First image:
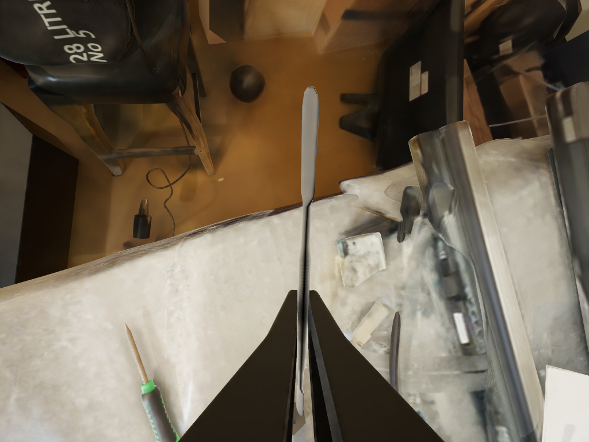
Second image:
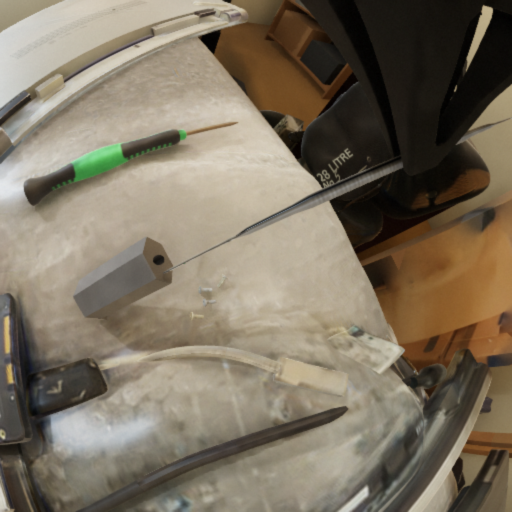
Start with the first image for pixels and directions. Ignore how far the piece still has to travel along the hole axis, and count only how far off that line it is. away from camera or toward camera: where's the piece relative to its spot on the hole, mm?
away from camera, 1.2 mm
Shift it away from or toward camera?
Toward
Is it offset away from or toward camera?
Away
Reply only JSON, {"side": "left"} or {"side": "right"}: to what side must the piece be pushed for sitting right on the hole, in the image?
{"side": "left"}
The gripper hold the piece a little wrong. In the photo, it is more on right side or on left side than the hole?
Right side
